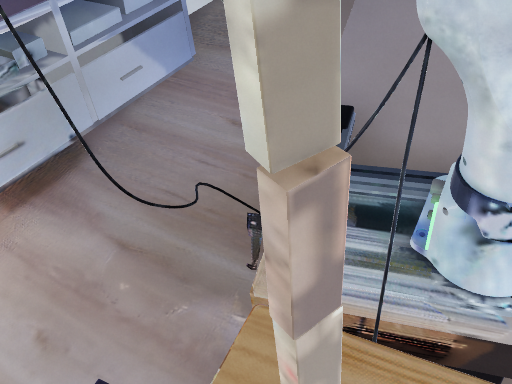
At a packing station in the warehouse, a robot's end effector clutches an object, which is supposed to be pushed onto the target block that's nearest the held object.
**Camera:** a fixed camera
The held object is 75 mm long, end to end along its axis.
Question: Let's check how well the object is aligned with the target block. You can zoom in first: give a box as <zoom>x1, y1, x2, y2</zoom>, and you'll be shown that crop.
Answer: <zoom>150, 0, 420, 270</zoom>
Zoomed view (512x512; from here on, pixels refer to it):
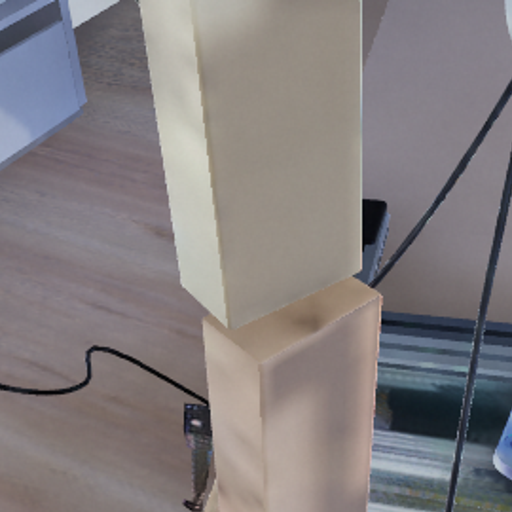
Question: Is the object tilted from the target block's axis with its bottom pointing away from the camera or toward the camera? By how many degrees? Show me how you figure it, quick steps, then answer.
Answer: If it were straight, the object would be seen about 54° from end-on
It's seen about 54° from end-on
Its top leans 54 - 54 = 0°
Answer: 0°
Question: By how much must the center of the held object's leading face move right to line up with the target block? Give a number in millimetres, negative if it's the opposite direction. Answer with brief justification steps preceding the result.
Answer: Bottom at (271, 279), target block at (292, 305)
Gap along the axis ≈ 2.1 mm
Pushed straight on, it lands at (271, 289)
Its miss has a component of 19.9 px left
Scale that way ≈ 6.34 px/mm
Offset = 19.9 / 6.34 = 3.1 mm
Answer: +3.1
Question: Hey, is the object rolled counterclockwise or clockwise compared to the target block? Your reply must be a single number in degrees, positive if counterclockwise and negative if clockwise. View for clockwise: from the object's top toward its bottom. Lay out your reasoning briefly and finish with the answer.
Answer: Across its bottom, its midline runs from (204, 309) to (334, 251)
Matched to the target block, that would run from (209, 312) to (329, 248)
So it's rolled about 6° clockwise
Answer: -6
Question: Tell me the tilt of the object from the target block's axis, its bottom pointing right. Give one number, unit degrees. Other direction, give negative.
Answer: +1
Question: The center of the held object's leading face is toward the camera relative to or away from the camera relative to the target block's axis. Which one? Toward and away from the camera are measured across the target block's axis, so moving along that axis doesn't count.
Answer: Away
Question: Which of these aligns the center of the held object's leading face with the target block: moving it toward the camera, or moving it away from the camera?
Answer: Toward
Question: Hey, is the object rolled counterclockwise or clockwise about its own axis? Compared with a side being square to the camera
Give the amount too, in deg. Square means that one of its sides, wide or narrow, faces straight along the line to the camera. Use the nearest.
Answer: Counterclockwise, 32°
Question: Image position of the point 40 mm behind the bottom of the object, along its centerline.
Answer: (256, 32)
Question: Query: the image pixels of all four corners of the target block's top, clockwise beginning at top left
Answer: (198, 317), (319, 253), (384, 293), (261, 365)
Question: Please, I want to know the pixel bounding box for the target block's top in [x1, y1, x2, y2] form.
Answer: [198, 253, 384, 365]
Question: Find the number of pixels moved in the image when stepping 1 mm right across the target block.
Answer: 6.4
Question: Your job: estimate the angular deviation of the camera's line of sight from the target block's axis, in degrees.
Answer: 52°
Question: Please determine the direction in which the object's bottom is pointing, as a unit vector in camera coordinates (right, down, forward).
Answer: [0.10, 0.75, 0.65]
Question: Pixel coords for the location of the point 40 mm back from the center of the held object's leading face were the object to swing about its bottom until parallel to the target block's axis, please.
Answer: (261, 33)
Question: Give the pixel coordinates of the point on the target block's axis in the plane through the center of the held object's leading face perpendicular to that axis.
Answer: (291, 294)
